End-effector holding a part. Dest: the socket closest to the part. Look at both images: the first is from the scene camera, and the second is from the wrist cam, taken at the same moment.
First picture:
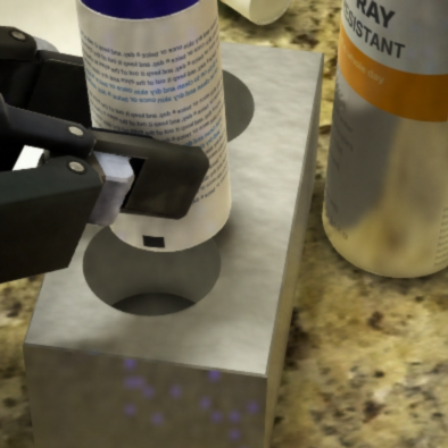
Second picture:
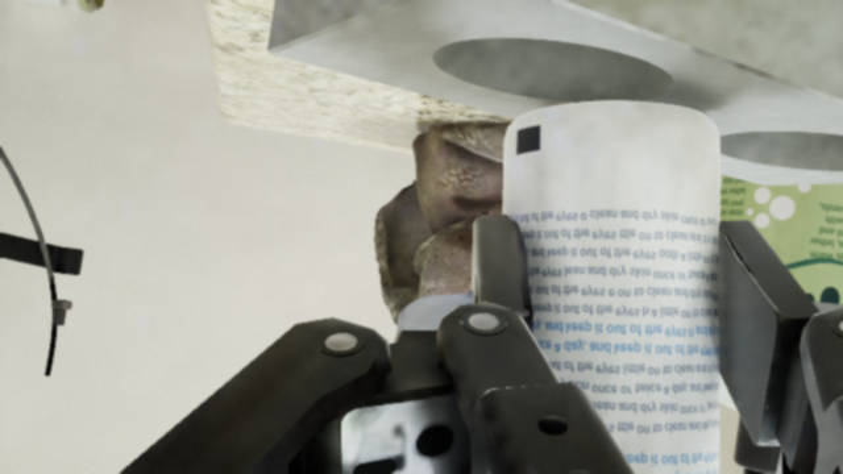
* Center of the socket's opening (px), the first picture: [151, 262]
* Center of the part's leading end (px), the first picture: [168, 214]
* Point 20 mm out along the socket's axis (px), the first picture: [150, 216]
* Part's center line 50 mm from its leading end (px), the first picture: [154, 80]
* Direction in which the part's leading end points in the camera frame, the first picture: [0.04, 0.74, 0.67]
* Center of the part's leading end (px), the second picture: [610, 119]
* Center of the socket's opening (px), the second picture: [551, 73]
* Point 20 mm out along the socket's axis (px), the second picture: [535, 190]
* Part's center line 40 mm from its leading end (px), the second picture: [607, 344]
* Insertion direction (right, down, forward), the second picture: [0.14, -0.99, 0.06]
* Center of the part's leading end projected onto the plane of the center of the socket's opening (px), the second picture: [613, 96]
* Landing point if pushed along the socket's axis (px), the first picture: [169, 224]
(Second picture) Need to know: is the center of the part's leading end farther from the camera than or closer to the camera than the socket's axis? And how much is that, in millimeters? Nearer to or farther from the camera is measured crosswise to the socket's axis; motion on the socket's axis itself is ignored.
Farther, 11.7 mm
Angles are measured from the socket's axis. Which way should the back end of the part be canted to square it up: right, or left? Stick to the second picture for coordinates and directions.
It should be canted left.
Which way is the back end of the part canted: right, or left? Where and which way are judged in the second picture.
It's canted right.
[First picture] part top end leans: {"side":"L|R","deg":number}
{"side":"L","deg":4}
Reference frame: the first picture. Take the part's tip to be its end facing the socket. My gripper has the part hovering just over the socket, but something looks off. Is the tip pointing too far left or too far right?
Too far right.
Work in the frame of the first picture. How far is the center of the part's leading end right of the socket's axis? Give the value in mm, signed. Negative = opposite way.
5.3
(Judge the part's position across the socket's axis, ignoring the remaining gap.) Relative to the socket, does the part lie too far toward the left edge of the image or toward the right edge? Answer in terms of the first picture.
It lies too far toward the right edge.
